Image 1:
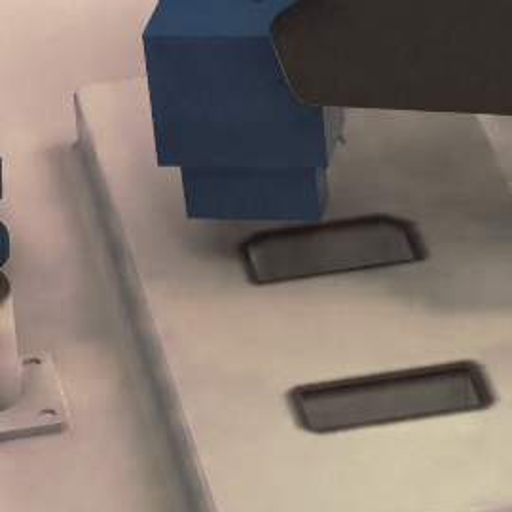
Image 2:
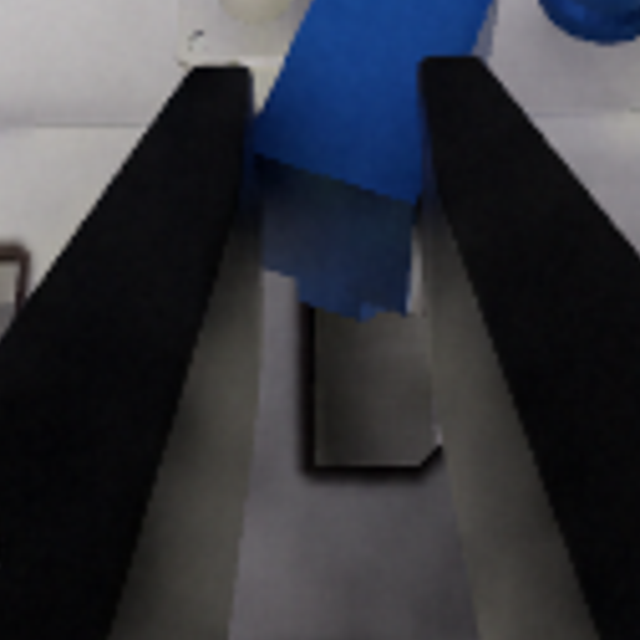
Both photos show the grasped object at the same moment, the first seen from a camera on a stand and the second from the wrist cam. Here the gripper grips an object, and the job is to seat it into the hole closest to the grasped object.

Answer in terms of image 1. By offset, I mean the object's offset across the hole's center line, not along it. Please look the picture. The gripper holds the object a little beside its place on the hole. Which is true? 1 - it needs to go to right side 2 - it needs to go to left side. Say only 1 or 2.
1
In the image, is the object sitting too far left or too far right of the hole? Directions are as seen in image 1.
Left
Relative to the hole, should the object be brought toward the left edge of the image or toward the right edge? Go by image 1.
It should be brought toward the right edge.
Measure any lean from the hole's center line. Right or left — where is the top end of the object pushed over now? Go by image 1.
It is pushed over to the left.
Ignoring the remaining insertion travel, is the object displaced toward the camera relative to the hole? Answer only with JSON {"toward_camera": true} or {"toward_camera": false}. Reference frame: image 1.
{"toward_camera": true}
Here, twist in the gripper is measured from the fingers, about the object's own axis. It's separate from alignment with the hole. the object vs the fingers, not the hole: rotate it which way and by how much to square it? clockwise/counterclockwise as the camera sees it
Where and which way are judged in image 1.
counterclockwise, 21.7°
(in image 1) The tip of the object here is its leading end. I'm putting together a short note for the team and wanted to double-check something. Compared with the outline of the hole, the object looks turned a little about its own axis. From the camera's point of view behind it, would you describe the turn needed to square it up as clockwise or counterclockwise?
Counterclockwise
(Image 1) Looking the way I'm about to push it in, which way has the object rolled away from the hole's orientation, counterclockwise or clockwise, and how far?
Clockwise, 21.4°.
